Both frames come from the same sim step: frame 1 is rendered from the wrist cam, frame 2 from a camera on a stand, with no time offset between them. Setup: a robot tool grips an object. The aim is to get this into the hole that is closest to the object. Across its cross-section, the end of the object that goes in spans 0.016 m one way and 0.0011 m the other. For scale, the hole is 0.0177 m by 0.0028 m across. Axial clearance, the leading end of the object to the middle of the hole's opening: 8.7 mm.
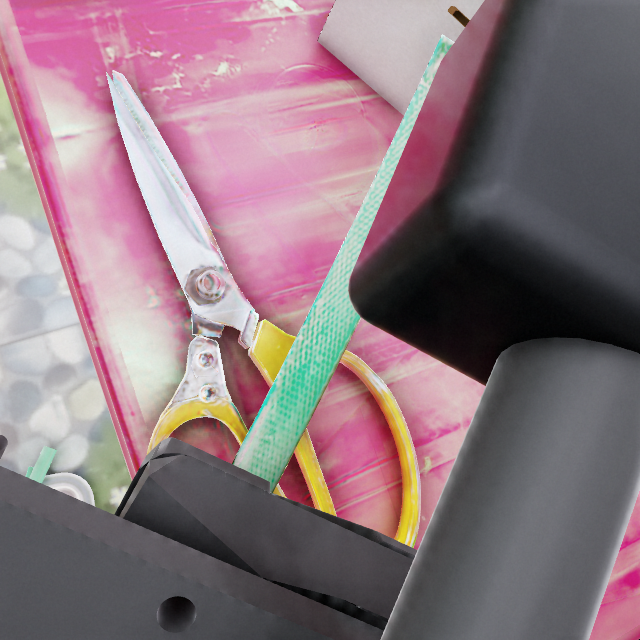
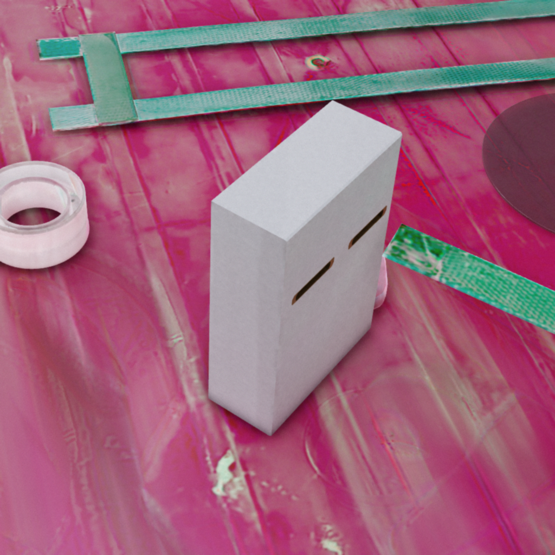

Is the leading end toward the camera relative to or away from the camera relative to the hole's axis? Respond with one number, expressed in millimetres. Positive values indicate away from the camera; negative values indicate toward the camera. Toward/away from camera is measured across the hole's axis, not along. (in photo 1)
0.0
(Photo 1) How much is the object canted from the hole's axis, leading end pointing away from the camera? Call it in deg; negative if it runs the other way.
-9
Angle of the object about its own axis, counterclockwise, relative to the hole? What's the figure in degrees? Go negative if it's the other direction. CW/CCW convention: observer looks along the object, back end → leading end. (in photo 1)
1
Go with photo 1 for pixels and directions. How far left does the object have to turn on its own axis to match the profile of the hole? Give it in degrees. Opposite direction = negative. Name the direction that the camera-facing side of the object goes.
-1
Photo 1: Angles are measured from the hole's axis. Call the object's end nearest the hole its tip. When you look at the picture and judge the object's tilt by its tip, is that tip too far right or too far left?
The tip is too far left.
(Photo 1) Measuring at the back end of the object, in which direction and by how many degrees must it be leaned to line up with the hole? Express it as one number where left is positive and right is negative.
+9°
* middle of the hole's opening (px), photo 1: (474,30)
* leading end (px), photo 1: (461,47)
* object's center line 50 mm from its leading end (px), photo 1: (394,182)
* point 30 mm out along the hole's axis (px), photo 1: (428,93)
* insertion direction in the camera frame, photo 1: [0.55, -0.80, 0.24]
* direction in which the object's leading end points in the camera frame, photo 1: [0.44, -0.89, 0.08]
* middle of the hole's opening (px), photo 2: (367,227)
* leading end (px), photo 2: (391,239)
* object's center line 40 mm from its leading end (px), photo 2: (513,297)
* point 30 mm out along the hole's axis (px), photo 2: (453,270)
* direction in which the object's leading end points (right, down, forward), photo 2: [-0.88, -0.44, 0.18]
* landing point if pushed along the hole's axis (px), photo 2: (367,227)
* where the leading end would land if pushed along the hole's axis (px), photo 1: (474,30)
